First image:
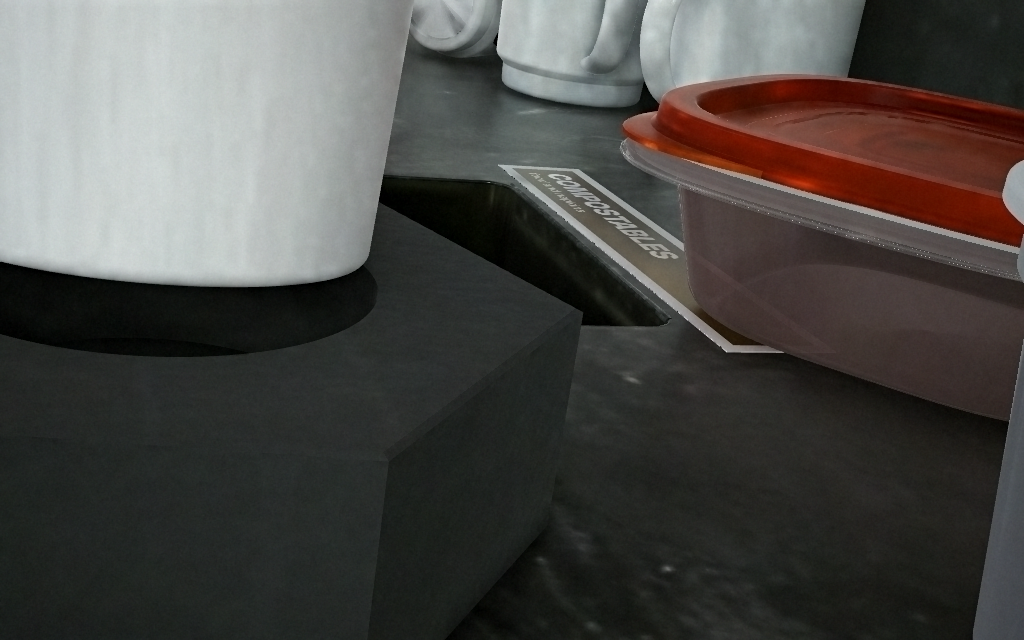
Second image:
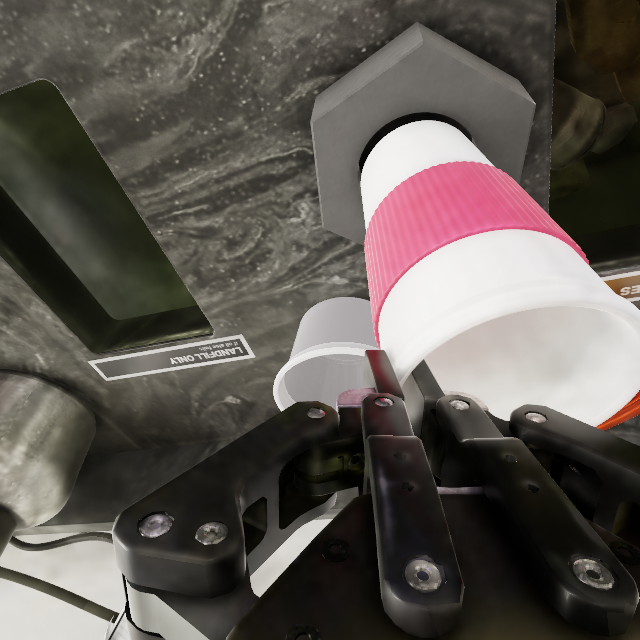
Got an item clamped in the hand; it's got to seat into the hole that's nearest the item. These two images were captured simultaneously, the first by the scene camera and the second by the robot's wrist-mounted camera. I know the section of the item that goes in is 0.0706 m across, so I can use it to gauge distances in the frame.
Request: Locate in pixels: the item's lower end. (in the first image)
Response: [152, 242]
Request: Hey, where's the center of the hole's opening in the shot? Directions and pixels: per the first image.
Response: [152, 269]
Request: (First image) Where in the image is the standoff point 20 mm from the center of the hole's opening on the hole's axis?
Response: [159, 146]
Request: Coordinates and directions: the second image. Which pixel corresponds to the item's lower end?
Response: [417, 177]
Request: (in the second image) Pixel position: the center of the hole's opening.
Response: [417, 173]
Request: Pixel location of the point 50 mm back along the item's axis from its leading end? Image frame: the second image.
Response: [437, 222]
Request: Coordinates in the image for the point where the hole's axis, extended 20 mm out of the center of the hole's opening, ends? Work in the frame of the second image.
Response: [419, 190]
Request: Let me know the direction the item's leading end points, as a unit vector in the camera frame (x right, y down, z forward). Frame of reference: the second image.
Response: [-0.06, -0.69, 0.72]
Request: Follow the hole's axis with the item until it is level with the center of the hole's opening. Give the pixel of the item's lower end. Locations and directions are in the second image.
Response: [416, 173]
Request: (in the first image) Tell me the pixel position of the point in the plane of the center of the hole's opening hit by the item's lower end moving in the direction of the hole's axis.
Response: [151, 270]
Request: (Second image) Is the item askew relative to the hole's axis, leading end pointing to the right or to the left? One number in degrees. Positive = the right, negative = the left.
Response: -7.6
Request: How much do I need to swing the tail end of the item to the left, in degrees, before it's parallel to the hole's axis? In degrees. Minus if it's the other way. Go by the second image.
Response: 7.6
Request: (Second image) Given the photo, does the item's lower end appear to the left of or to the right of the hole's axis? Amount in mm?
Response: left, 0.4 mm
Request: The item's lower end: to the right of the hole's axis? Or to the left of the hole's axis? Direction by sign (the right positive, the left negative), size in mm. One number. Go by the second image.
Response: -0.4
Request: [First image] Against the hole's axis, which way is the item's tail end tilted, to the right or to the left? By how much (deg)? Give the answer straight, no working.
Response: right, 1.4°
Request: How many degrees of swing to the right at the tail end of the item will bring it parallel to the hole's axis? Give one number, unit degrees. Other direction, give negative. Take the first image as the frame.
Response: -1.4
